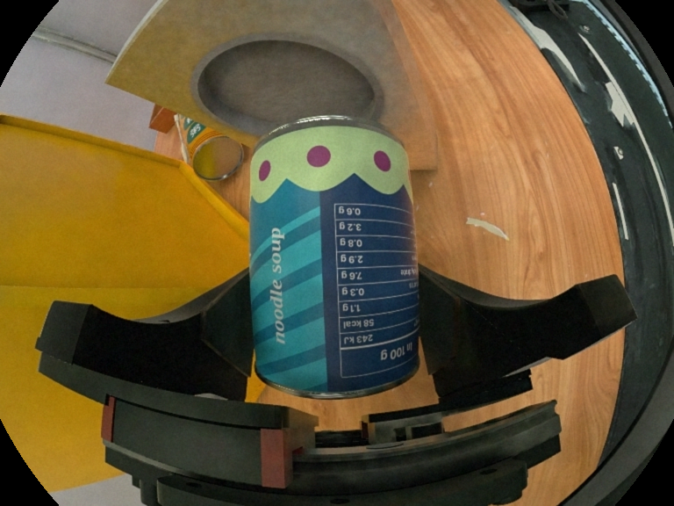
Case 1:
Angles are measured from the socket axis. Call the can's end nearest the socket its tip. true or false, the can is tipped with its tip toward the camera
false

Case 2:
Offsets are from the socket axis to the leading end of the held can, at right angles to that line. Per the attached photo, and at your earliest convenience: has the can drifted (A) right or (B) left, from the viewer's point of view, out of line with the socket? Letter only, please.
A

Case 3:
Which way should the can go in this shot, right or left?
It should go left.

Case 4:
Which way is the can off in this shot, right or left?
It's off to the right.

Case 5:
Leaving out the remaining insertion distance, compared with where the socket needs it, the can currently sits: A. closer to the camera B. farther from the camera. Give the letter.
B

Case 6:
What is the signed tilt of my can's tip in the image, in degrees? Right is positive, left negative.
-7°

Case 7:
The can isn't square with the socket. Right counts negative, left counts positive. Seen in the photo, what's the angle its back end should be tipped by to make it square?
7°

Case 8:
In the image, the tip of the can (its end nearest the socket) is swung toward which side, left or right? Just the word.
left
